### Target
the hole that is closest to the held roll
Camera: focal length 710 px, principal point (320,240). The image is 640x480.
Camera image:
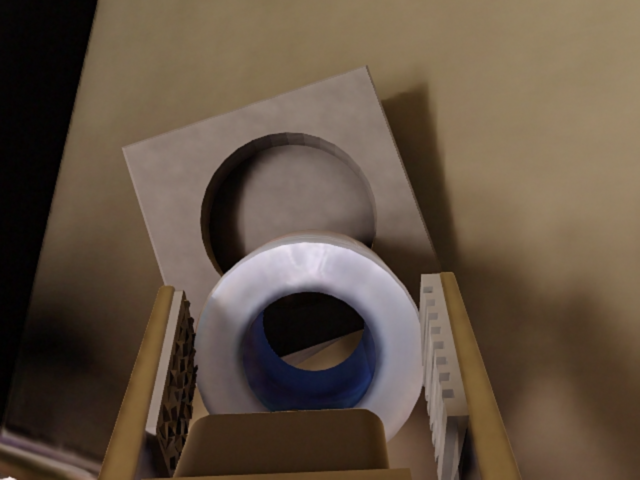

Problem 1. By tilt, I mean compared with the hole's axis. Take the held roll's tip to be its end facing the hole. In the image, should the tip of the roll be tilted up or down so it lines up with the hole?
down

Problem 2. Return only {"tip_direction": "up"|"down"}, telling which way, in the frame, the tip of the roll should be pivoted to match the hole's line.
{"tip_direction": "down"}

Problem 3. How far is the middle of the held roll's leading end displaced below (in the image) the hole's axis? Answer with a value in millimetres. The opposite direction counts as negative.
32

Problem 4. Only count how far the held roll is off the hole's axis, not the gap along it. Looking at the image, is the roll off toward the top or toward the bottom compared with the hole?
It's off toward the bottom of the image.

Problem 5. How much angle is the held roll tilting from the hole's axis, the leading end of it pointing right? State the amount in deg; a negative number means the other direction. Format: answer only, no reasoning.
-1

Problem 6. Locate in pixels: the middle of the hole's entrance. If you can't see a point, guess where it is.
(288,218)

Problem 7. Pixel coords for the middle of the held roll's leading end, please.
(313,320)

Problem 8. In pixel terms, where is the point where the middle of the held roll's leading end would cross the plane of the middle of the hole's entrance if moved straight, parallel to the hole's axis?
(314,320)

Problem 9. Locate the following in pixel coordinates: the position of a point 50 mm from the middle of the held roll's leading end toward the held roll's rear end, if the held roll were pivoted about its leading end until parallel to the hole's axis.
(306,317)
